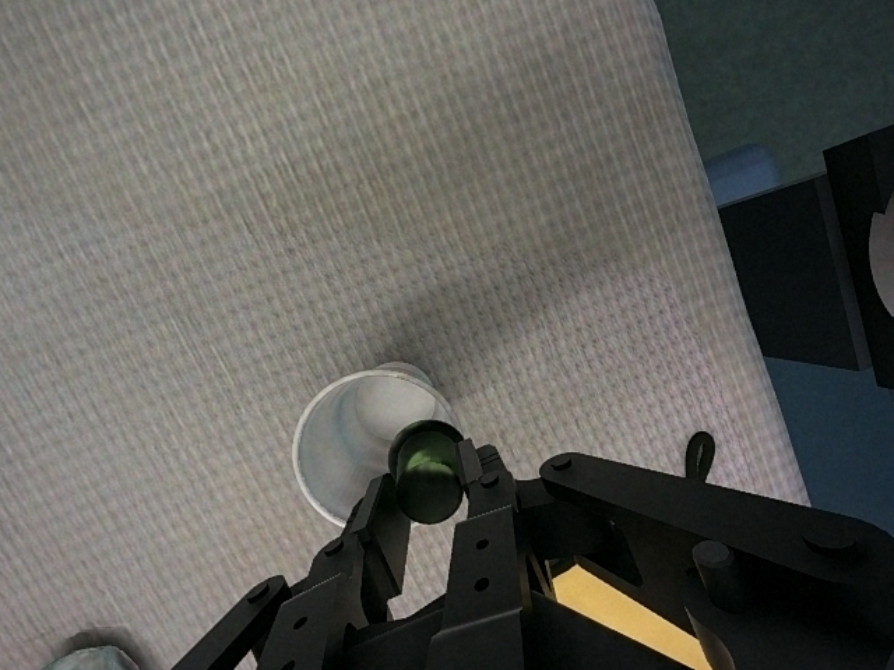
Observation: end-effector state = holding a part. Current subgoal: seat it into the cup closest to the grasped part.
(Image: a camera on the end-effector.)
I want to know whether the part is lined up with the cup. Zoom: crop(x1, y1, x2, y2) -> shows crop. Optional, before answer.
crop(200, 240, 630, 670)
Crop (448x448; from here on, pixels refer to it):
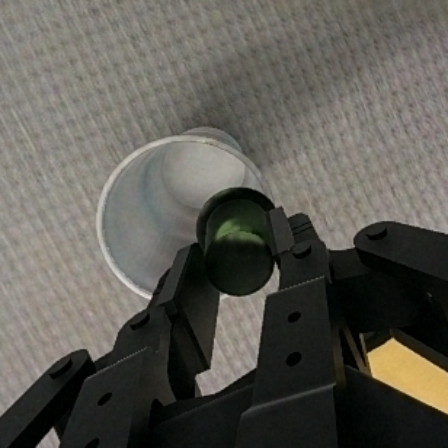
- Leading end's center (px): (238,227)
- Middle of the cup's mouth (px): (187,223)
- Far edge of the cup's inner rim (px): (175,302)
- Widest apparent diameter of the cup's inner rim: 167 px
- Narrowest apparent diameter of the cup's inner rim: 159 px
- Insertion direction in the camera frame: [-0.05, -0.09, 0.99]
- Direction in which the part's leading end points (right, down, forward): [-0.06, -0.09, 0.99]
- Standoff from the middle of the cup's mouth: 3.9 mm
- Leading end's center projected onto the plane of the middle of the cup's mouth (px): (238,223)
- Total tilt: 0°
